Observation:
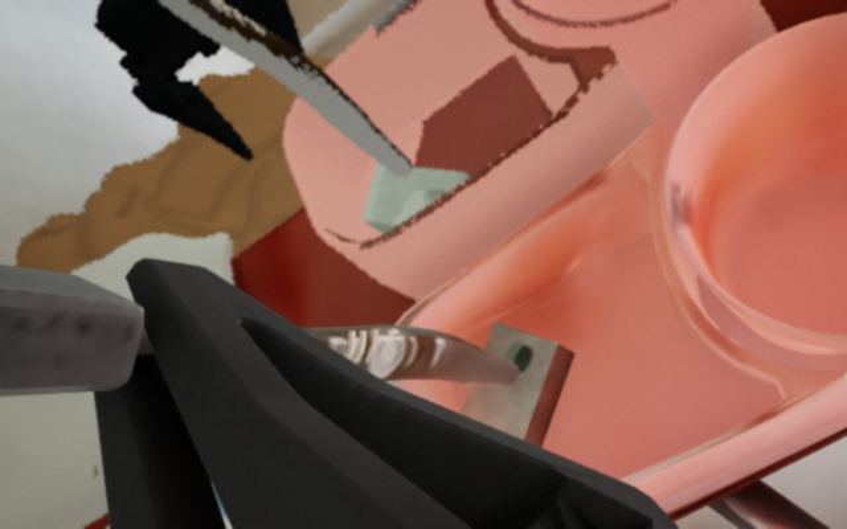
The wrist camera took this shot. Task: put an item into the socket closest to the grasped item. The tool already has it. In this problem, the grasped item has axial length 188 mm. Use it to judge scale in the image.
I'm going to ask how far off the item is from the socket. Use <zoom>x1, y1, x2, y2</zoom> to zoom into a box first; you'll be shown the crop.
<zoom>450, 290, 590, 430</zoom>
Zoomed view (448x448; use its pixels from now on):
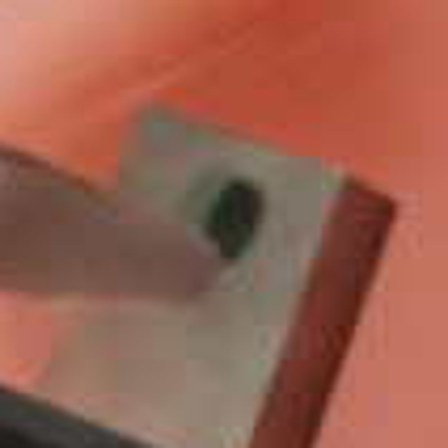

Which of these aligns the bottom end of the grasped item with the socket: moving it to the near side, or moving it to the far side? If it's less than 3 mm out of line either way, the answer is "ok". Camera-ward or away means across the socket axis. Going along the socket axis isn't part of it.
Far side

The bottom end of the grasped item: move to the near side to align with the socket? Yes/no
No

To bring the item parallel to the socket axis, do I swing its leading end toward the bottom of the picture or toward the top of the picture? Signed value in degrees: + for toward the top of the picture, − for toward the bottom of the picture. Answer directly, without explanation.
-4

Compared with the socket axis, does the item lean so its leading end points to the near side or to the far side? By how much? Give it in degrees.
Far side, 3 deg

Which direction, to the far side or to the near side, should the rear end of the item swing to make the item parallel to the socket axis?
Far side
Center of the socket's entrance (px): (218, 213)
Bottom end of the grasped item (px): (185, 266)
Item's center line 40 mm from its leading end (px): (57, 256)
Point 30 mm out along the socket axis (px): (131, 178)
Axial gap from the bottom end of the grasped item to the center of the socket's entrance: 19 mm
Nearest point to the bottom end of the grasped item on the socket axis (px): (166, 192)
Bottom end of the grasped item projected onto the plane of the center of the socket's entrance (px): (236, 282)
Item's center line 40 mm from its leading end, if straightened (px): (45, 221)
